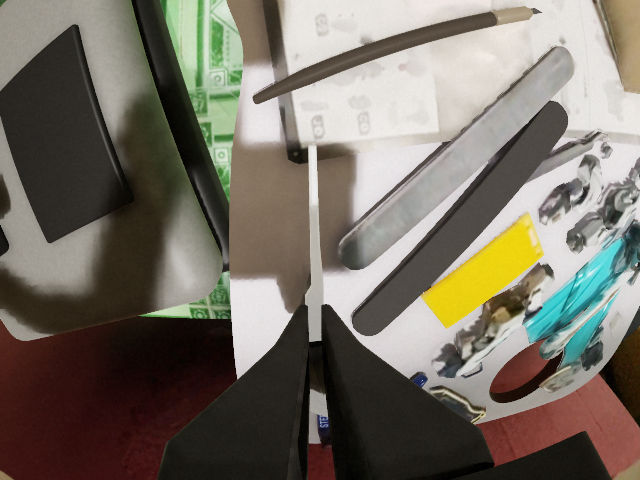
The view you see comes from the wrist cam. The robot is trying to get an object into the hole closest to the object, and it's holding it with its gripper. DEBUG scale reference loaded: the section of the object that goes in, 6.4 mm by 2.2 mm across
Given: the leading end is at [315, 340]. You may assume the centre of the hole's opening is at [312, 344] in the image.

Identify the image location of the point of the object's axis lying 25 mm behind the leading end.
[313, 286]

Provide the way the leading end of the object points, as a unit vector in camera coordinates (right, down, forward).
[0.02, 0.89, 0.45]

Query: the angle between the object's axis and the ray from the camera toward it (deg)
45

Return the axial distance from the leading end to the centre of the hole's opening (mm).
2.6

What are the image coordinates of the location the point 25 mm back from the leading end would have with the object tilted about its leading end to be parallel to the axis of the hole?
[298, 286]

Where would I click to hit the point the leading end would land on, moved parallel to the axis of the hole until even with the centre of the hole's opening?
[316, 345]

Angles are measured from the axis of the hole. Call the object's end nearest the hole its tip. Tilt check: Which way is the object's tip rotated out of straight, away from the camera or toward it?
The tip is rotated 5° away from the camera.

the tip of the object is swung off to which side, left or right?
left

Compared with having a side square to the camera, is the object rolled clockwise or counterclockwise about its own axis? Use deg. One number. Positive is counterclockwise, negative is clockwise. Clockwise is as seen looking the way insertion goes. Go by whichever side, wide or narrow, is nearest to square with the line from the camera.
6

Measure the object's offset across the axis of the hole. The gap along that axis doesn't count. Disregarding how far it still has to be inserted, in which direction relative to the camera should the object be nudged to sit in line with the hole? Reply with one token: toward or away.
away

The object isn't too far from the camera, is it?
No, it isn't.
